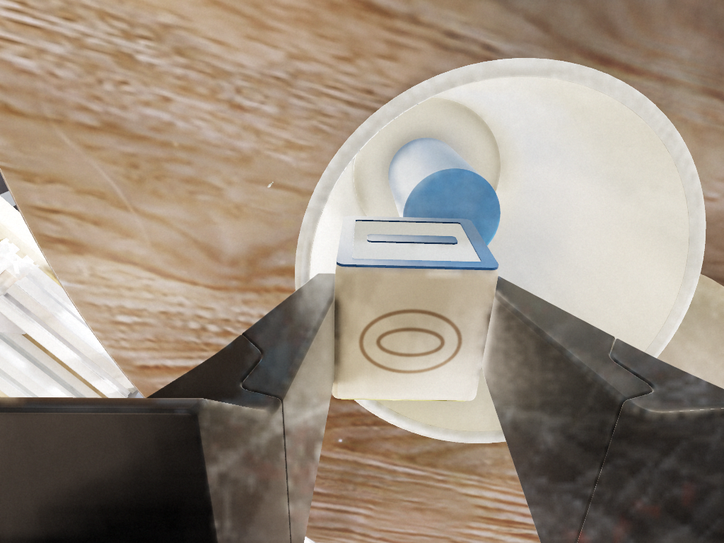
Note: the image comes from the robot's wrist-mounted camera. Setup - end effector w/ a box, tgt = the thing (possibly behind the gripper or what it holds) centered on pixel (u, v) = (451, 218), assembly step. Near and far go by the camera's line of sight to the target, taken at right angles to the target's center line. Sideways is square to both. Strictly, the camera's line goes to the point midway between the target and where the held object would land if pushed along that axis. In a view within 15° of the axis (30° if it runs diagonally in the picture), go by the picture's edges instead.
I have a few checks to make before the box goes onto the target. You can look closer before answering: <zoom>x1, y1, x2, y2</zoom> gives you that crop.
<zoom>220, 110, 640, 530</zoom>
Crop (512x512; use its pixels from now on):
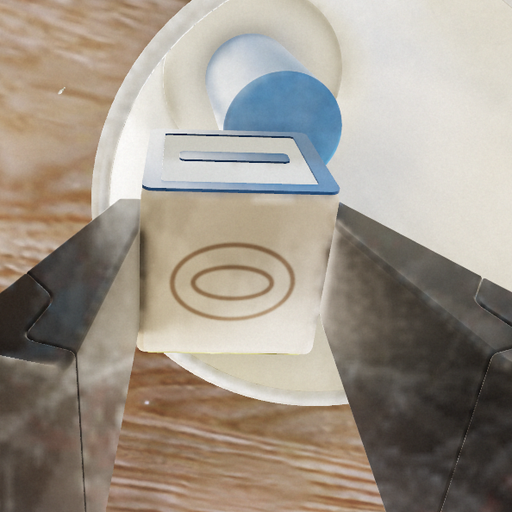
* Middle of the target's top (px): (282, 132)
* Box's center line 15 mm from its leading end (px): (228, 241)
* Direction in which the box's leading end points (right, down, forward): [-0.02, -0.44, 0.90]
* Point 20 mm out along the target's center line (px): (300, 159)
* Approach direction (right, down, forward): [-0.03, -0.39, 0.92]
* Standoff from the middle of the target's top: 33.4 mm
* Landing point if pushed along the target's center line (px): (207, 149)
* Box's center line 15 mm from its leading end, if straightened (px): (229, 237)
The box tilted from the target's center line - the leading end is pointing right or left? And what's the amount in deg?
2.0° right
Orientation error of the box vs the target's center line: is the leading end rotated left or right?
Right
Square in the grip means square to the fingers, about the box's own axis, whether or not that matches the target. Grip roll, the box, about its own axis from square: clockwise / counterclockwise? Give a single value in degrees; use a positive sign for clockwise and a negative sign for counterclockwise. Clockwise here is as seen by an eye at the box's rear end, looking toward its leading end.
+1.5
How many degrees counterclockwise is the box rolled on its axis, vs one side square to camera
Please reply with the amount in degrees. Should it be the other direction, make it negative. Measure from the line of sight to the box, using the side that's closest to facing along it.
-14.3
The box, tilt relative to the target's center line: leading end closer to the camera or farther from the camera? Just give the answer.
Closer
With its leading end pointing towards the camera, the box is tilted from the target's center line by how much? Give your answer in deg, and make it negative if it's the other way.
+2.6
